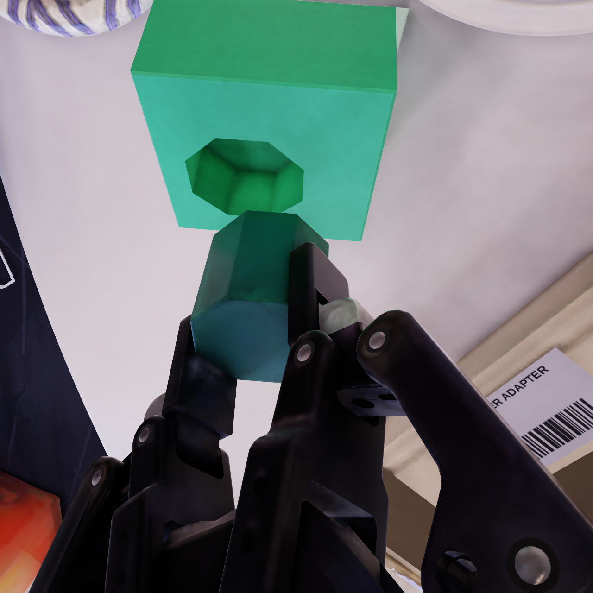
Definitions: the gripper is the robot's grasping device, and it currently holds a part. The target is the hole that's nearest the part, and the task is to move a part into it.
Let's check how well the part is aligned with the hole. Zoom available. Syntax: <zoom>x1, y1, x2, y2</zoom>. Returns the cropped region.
<zoom>190, 50, 520, 380</zoom>
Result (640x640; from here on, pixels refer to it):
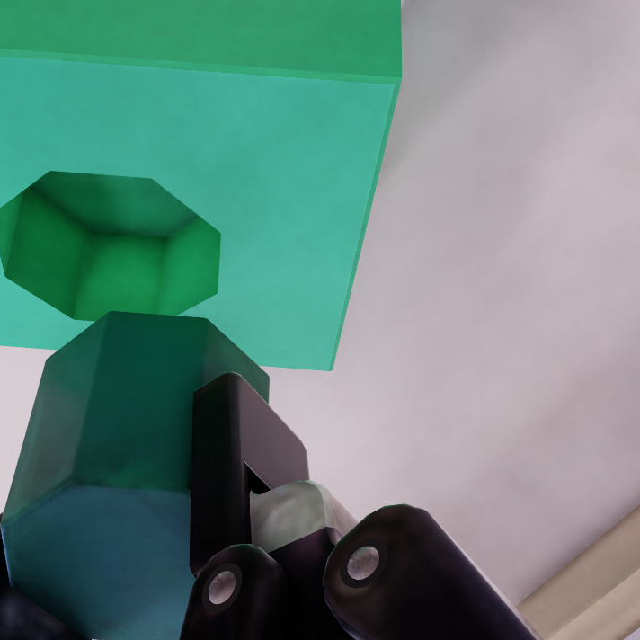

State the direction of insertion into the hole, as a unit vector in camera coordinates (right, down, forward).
[0.08, -0.88, 0.46]

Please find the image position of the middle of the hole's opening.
(108, 255)

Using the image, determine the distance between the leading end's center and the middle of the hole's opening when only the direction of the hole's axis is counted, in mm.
24.6

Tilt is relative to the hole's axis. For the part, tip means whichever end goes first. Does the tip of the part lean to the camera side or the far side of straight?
It leans to the far side, by 15.8°.

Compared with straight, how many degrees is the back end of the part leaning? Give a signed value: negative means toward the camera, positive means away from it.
-15.8°

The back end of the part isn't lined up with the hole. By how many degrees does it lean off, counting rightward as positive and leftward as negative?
-1.8°

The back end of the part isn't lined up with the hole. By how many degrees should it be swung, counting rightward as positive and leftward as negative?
+1.8°

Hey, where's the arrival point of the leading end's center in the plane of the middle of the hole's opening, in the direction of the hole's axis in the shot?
(170, 290)

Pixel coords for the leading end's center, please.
(157, 400)

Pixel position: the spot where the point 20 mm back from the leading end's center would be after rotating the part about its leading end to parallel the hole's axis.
(145, 500)

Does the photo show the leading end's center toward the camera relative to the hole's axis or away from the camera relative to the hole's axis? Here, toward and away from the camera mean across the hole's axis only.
away

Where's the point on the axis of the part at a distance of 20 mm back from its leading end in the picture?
(145, 481)

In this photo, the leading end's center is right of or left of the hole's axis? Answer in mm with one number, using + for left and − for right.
-12.3

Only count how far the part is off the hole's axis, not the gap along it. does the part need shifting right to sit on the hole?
no
